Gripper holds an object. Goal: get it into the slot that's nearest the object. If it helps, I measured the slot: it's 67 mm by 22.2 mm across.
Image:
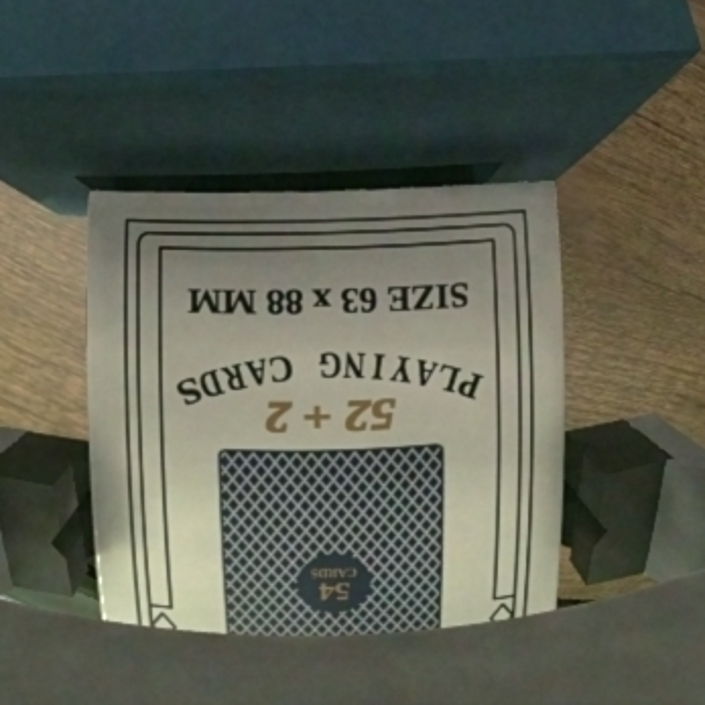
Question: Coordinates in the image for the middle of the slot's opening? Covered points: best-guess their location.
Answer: (289, 190)
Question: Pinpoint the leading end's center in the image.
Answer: (322, 197)
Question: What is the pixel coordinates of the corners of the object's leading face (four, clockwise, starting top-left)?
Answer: (87, 187), (556, 179), (515, 196), (126, 203)
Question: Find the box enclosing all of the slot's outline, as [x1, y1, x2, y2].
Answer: [72, 161, 505, 207]
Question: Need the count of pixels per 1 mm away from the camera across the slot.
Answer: 1.5
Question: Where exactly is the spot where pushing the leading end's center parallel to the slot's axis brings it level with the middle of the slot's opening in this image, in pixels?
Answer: (321, 169)
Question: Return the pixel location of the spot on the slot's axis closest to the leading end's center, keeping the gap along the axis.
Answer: (289, 216)
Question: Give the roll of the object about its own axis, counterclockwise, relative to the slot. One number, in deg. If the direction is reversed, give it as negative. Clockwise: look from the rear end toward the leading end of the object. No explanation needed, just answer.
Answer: -1.1
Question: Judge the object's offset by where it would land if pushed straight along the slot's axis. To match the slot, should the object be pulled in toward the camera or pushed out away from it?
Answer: Pushed out
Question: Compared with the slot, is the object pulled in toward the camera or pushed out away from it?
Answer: Pulled in
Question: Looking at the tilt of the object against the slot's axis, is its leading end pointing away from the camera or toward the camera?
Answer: Toward
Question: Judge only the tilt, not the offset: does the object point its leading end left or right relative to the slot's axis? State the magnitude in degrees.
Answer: 0.8° right
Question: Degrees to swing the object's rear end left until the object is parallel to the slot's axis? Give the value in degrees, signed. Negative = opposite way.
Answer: -0.8
